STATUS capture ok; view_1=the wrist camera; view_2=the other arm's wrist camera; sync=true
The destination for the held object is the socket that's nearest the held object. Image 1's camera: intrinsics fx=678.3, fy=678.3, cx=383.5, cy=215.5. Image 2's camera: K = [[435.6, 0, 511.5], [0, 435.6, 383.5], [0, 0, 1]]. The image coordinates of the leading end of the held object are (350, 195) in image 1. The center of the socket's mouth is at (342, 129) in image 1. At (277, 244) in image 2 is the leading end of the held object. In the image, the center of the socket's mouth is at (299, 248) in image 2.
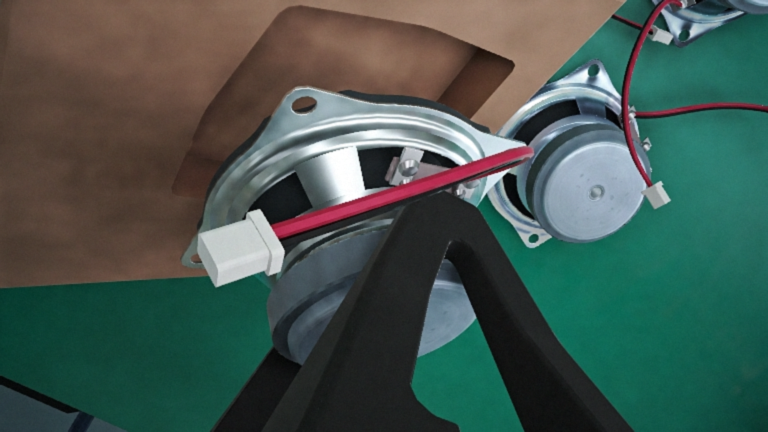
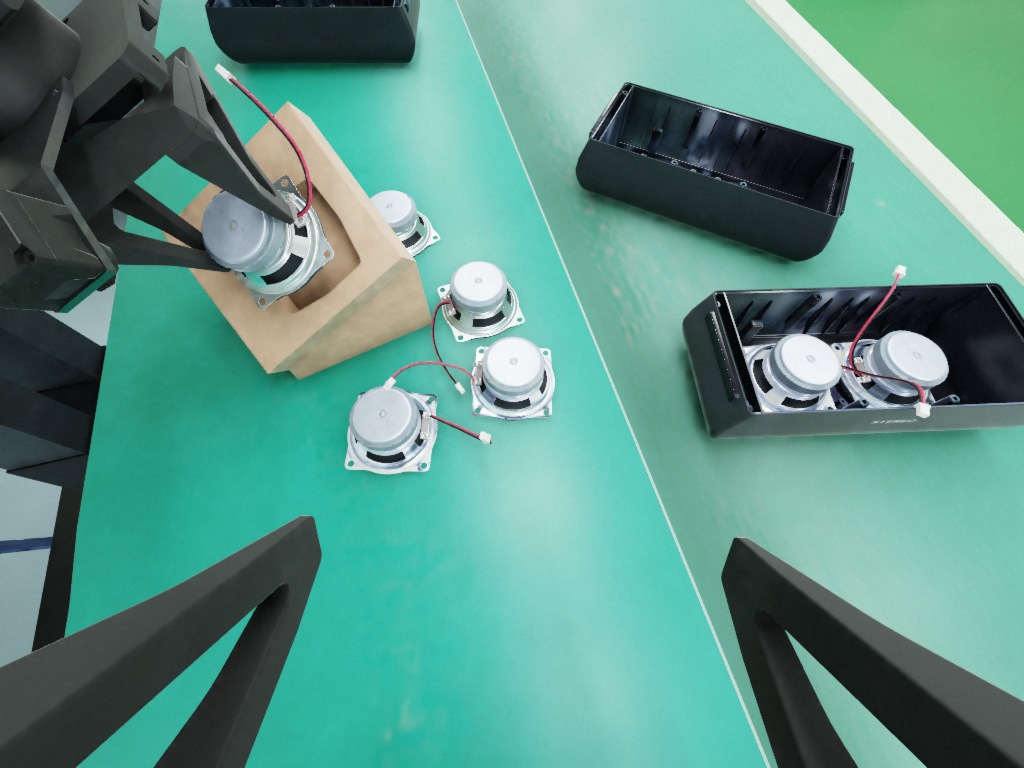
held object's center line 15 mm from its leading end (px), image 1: (365, 249)
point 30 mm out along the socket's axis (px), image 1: (379, 236)
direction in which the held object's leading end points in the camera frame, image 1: [-0.25, -0.82, 0.52]
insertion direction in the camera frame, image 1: [-0.30, -0.85, 0.43]
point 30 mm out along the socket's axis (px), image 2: (268, 240)
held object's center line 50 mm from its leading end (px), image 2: (210, 216)
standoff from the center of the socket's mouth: 17 mm
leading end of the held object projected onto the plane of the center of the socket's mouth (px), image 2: (294, 248)
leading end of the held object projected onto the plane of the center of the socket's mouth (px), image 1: (329, 136)
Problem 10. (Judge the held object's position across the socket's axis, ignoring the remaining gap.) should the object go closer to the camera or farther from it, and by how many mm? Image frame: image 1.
closer to the camera, 1 mm
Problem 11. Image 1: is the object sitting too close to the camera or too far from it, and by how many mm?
too far from the camera, 1 mm
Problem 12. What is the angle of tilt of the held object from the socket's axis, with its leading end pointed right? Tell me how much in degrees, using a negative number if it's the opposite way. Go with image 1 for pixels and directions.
+2.5
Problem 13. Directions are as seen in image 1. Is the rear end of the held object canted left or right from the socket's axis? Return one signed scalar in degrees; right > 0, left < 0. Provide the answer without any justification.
-2.5
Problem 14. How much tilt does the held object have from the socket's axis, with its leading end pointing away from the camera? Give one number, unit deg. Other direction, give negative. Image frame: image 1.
+6.3
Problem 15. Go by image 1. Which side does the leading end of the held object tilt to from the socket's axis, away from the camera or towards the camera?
away
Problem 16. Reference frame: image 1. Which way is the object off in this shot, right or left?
It's off to the left.
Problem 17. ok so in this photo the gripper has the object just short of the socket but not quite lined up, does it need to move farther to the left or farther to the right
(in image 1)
farther to the right
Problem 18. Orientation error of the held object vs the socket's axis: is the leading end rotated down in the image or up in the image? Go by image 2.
down
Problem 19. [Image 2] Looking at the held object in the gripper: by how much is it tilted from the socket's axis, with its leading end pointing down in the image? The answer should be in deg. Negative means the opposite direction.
+6.3
